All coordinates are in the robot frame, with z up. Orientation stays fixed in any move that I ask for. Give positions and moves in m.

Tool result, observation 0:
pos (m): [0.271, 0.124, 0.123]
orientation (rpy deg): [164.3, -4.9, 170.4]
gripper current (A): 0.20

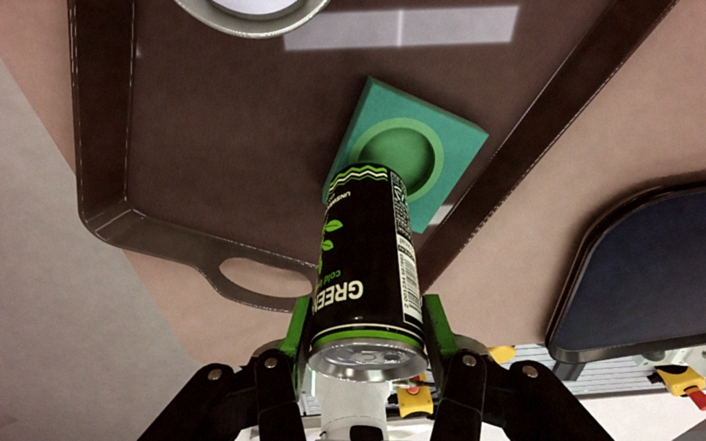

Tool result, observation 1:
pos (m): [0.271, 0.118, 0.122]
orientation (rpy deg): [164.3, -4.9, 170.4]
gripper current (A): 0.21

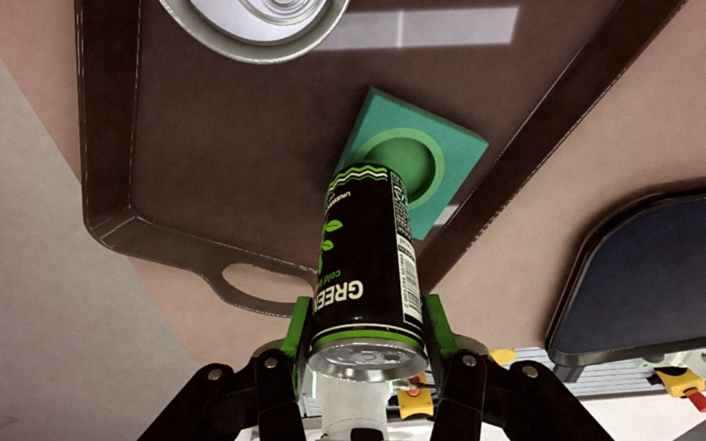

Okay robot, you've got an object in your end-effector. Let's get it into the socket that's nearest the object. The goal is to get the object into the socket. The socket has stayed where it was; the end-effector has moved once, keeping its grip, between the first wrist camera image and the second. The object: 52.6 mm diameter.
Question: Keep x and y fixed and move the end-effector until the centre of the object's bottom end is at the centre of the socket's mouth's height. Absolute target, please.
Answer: [0.271, 0.118, 0.117]
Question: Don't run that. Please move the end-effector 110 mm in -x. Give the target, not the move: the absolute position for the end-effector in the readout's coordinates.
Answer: [0.161, 0.118, 0.122]
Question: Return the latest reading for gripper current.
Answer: 0.21 A
